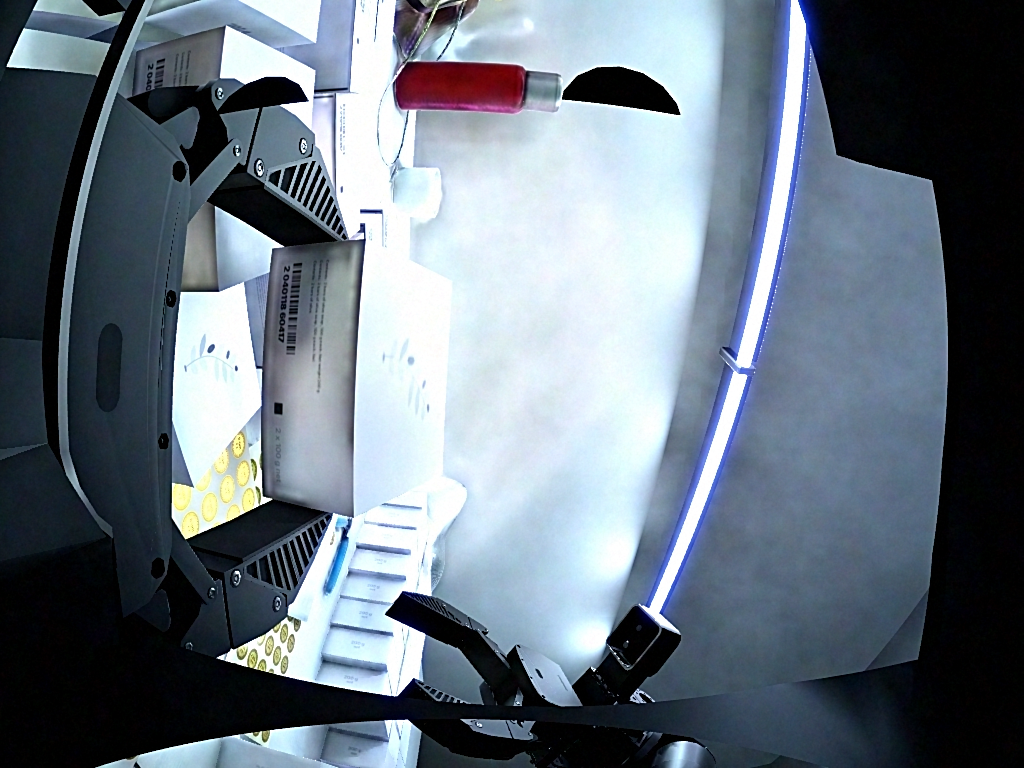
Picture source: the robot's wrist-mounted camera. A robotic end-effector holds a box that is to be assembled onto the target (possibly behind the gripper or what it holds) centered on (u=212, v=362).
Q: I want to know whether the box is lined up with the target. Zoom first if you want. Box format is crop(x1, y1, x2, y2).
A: crop(10, 90, 560, 640)
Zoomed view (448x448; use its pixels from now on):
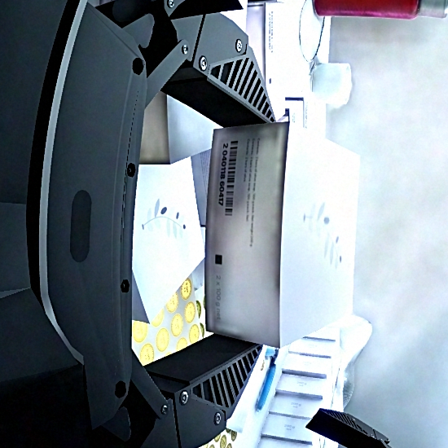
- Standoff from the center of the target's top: 70.3 mm
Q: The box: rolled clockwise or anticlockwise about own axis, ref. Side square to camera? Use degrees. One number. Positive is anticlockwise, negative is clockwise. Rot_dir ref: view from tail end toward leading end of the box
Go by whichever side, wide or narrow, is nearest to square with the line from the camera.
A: +1.8
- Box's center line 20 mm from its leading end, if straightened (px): (287, 233)
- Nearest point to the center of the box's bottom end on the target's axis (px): (259, 230)
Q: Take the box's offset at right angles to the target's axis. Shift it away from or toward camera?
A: Away
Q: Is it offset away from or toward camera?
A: Toward
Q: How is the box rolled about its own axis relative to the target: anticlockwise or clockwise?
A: Clockwise
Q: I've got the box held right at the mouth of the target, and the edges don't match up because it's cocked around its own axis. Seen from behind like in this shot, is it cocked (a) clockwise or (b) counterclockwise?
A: a
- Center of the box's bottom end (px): (255, 230)
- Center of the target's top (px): (165, 222)
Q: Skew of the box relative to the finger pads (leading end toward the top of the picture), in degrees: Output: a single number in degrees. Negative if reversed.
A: +0.2
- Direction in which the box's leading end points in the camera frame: [-0.97, -0.06, 0.24]
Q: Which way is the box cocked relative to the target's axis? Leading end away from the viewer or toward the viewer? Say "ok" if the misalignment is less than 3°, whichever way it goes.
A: Away
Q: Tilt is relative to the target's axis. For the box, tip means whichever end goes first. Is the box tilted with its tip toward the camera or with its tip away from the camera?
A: It's tilted 15.1° with its tip away from the camera.
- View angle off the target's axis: 55.6°
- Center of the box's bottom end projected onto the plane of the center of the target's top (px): (159, 222)
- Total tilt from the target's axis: 15.2°
